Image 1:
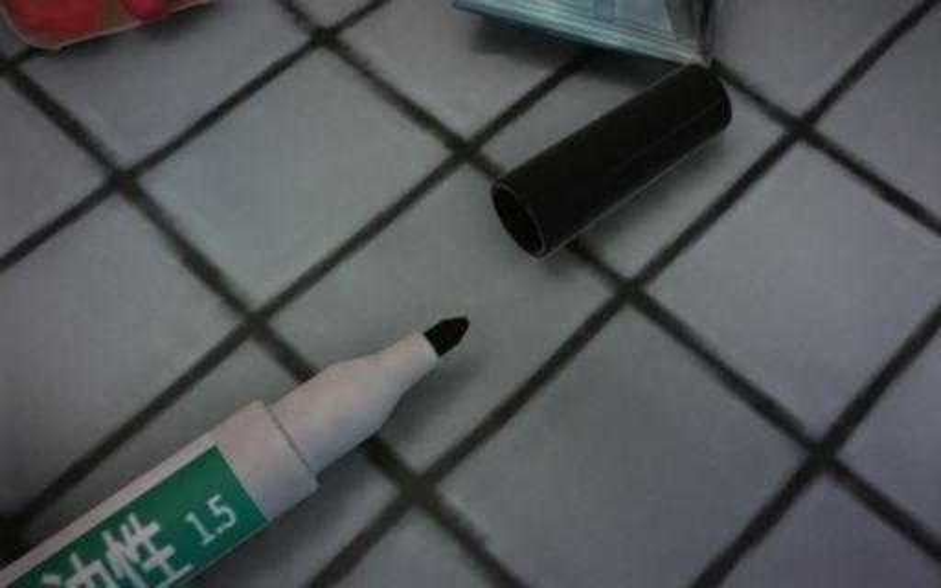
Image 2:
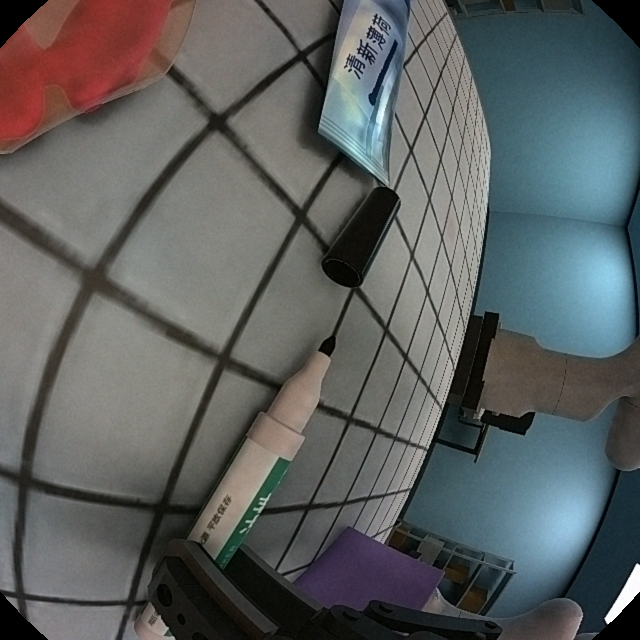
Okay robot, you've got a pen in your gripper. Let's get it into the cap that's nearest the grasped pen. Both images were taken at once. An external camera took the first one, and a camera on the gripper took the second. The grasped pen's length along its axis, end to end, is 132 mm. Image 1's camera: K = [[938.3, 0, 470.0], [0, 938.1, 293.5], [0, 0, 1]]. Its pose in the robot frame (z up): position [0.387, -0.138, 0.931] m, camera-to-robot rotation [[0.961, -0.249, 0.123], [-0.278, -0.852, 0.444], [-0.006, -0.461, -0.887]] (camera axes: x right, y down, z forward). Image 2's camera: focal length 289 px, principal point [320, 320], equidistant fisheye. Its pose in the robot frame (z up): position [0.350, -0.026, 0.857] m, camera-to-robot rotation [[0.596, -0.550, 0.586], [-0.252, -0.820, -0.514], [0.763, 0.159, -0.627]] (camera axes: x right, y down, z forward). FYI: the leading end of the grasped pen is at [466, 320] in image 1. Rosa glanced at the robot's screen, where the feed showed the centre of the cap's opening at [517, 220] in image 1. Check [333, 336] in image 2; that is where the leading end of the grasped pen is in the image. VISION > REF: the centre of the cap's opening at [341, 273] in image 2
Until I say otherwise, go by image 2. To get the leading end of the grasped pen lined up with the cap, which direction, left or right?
left
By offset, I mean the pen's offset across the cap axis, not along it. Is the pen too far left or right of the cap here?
right
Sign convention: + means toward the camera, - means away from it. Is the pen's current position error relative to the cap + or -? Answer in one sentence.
The error is -.
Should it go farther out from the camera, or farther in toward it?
Farther in toward the camera, 6.5 mm.
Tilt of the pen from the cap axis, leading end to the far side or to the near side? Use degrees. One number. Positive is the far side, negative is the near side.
-1
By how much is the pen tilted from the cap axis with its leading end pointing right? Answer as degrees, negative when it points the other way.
1
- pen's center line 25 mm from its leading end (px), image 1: [327, 416]
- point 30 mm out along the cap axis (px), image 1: [362, 322]
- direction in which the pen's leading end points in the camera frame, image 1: [0.80, -0.54, 0.25]
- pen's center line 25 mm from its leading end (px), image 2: [293, 406]
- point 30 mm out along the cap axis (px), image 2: [294, 352]
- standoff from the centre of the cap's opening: 17.6 mm
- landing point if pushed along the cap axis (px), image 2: [356, 293]
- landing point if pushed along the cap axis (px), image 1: [557, 258]
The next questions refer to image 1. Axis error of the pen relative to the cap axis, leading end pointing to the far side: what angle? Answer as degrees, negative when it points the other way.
-1
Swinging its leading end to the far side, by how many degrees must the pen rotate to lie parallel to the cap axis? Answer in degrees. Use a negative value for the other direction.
1
